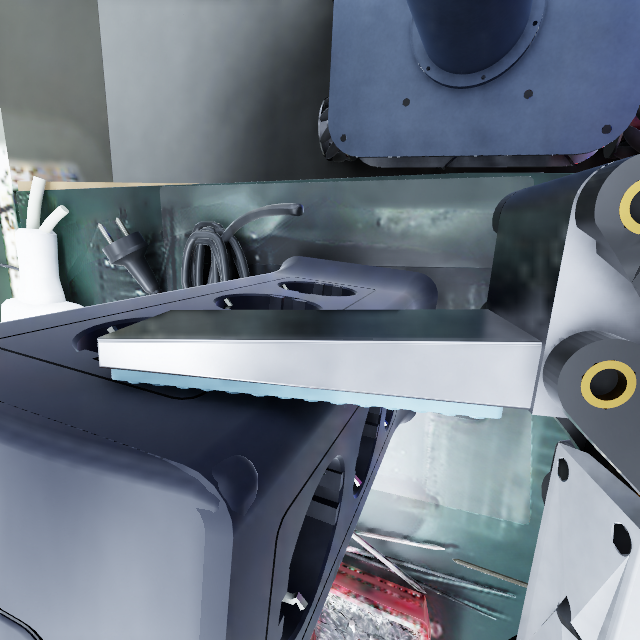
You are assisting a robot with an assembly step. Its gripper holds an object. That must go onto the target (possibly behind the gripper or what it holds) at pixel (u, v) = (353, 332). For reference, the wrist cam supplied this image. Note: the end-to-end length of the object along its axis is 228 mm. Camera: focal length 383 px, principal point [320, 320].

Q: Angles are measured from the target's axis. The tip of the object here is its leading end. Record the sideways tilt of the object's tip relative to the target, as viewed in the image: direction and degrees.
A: Left, 4°
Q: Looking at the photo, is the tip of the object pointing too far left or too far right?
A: It's pointing too far left.
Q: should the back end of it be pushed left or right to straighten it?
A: left
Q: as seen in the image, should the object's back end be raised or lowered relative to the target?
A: it should be lowered.
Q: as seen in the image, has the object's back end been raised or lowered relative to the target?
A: it's been raised.
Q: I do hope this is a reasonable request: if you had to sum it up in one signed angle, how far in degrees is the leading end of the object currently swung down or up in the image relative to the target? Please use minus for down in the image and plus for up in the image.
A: -3°
